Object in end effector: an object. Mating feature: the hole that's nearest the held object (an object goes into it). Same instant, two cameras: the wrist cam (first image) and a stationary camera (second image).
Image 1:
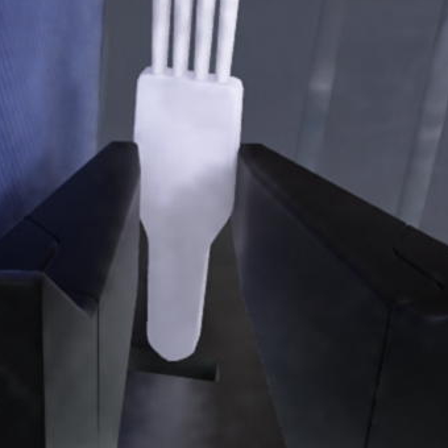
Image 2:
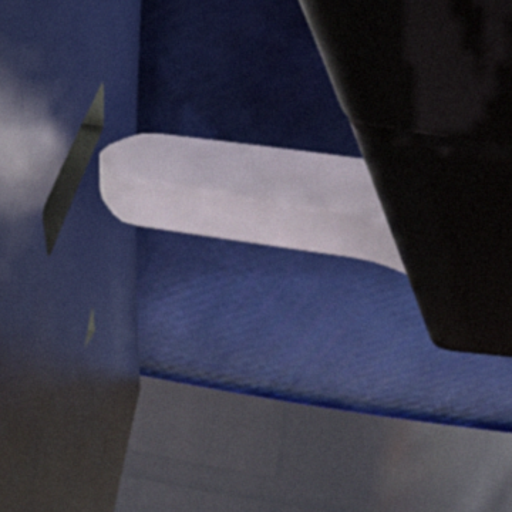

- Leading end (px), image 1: (172, 353)
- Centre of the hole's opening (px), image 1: (168, 363)
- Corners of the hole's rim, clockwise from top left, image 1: (121, 346), (218, 359), (218, 382), (117, 368)
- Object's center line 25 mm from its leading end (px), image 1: (180, 224)
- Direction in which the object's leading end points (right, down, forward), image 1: [-0.01, 0.93, 0.38]
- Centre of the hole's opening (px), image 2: (76, 164)
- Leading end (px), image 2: (100, 171)
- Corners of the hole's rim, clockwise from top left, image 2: (103, 79), (104, 127), (48, 260), (41, 211)
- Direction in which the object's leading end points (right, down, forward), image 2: [-0.98, -0.13, -0.13]
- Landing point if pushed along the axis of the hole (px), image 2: (74, 167)
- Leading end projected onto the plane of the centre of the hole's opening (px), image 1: (171, 364)
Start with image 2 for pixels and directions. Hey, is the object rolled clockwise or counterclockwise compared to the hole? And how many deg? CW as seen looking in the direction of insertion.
11 degrees clockwise
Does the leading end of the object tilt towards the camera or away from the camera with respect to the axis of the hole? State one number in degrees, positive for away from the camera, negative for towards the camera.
1
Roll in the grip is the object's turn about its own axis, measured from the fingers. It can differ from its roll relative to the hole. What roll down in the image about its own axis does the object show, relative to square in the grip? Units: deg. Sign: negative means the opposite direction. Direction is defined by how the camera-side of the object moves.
-19
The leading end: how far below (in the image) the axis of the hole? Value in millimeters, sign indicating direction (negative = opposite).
0.3
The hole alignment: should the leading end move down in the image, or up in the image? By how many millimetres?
0.3 mm up
